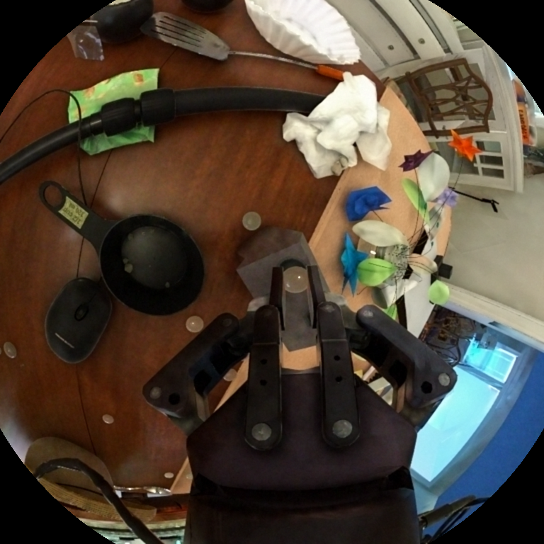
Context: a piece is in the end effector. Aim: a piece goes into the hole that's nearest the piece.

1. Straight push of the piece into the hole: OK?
Not yet. Tilt the piece's rear end 10° left and 6° toward the camera, pivoting on its leading end. Shift the piece 3.4 mm left and 7.3 mm away from the camera. Then guide it straight in.
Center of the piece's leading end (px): x=295, y=276
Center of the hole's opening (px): x=291, y=271
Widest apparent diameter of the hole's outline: 28 px
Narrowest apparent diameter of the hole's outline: 25 px
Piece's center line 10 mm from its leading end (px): x=295, y=285
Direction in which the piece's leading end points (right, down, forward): [0.06, -0.57, 0.82]
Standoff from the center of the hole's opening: 20.1 mm
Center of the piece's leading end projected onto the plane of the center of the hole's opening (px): x=298, y=264
